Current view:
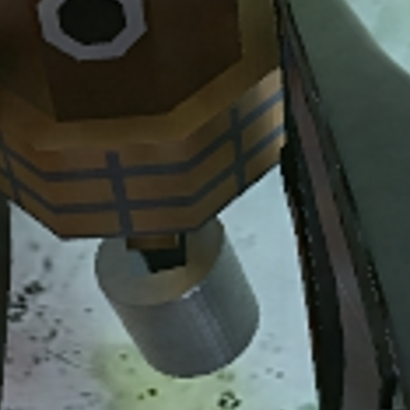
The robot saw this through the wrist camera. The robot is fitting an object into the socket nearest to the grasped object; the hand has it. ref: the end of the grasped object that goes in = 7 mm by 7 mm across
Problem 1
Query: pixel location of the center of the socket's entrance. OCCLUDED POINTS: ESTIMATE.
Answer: (157, 249)
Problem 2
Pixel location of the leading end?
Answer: (153, 231)
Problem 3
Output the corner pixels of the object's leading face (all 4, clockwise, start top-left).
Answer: (128, 214), (179, 210), (179, 249), (126, 252)
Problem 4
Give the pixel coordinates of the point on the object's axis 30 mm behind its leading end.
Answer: (121, 57)
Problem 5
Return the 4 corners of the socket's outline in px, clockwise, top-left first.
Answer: (129, 234), (184, 220), (187, 265), (130, 279)
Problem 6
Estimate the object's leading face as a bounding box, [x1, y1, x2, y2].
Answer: [126, 210, 179, 252]
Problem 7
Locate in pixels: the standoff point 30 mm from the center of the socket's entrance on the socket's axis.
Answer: (73, 90)
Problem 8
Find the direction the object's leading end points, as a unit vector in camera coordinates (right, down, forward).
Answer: [0.14, 0.75, 0.64]
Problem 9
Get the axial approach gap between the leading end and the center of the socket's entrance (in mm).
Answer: 2 mm
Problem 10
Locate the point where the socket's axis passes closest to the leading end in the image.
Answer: (154, 242)
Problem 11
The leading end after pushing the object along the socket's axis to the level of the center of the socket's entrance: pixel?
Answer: (157, 238)
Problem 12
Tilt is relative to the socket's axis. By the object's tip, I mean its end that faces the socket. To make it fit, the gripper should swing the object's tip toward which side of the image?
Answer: Right
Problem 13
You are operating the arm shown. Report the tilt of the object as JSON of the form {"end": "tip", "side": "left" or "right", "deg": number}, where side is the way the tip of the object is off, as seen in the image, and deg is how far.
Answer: {"end": "tip", "side": "left", "deg": 12}
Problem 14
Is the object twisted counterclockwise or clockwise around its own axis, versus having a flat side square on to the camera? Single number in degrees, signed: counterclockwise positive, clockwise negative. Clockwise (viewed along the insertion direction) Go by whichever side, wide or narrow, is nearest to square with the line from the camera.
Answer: -9
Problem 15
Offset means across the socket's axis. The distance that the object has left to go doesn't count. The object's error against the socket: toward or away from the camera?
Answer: Away
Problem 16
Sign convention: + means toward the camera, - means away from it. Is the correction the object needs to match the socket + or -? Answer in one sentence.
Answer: The correction is +.
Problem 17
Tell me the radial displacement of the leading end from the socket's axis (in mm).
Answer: 2 mm
